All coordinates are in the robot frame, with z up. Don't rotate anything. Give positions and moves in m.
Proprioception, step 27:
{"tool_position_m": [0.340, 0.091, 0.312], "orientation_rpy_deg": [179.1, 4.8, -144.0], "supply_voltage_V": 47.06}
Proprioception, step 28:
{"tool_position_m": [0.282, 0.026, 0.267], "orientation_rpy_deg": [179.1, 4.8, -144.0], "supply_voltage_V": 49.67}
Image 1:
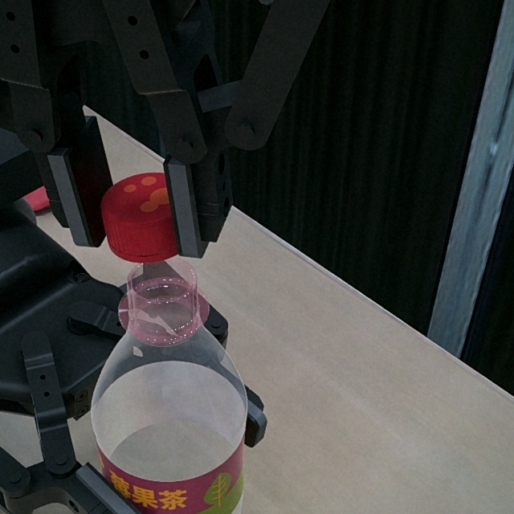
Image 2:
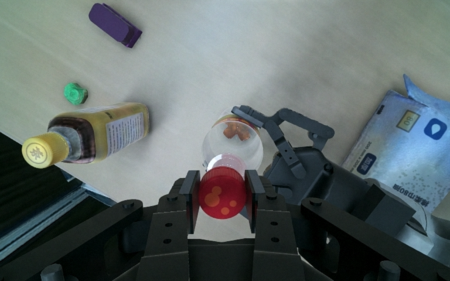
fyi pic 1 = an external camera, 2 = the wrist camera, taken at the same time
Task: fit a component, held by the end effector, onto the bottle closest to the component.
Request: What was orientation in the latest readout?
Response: [179.1, 4.8, -144.0]
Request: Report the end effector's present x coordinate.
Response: 0.282 m
